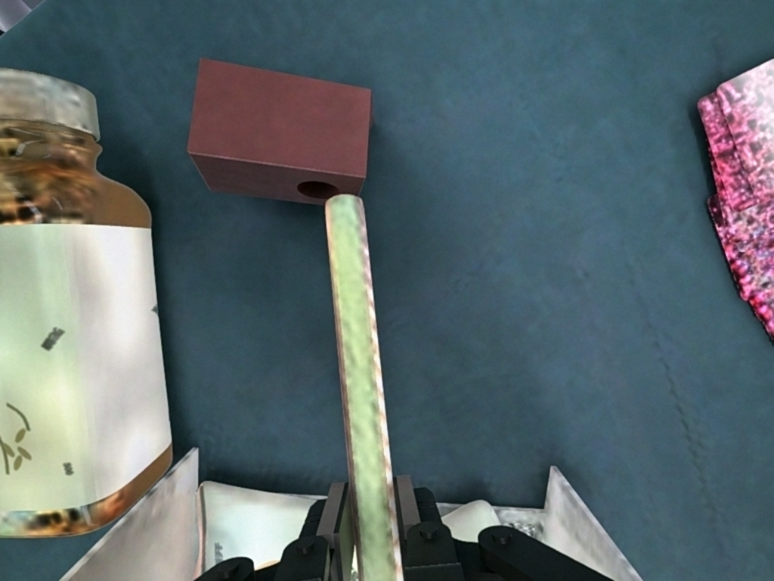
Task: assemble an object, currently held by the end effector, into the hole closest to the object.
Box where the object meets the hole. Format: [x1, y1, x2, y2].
[250, 130, 440, 320]
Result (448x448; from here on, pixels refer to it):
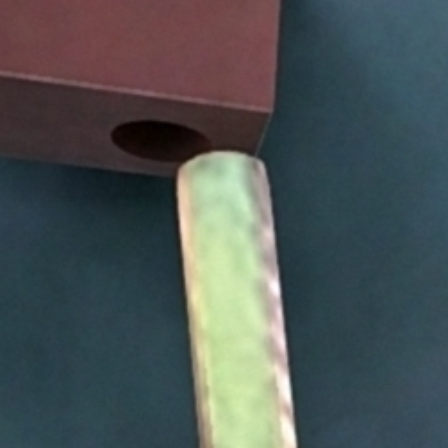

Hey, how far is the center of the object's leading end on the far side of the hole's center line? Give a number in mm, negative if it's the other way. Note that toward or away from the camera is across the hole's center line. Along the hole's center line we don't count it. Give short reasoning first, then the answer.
Leading end at (220, 163), hole at (161, 142)
Gap along the axis ≈ 3.8 mm
Pushed straight in, it lands at (222, 142)
Its miss has a component of 7.2 px nearer to the camera
Scale that way ≈ 2.36 px/mm
Offset = 7.2 / 2.36 = 3.1 mm
So: -3.1

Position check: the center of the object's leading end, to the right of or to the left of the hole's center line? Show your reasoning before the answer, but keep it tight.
Leading end at (220, 163), hole at (161, 142)
Gap along the axis ≈ 3.8 mm
Pushed straight in, it lands at (222, 142)
Its miss has a component of 60.2 px to the right
Scale that way ≈ 5.94 px/mm
Offset = 60.2 / 5.94 = 10.1 mm
So: Right

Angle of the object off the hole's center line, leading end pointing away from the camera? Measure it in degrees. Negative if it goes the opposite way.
-2

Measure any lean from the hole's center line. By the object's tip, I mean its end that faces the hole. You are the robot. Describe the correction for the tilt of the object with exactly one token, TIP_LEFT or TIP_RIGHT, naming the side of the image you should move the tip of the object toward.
TIP_RIGHT

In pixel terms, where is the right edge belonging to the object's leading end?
(263, 161)

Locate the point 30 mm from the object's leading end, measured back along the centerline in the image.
(238, 337)

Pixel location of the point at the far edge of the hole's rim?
(162, 161)

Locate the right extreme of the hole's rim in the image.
(213, 148)

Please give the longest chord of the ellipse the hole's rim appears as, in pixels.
104 px

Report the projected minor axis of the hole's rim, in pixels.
40 px

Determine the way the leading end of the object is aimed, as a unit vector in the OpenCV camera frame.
[-0.11, -0.99, 0.10]

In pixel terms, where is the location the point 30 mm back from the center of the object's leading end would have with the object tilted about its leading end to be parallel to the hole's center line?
(208, 336)

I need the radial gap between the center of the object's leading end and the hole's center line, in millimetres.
10.6 mm
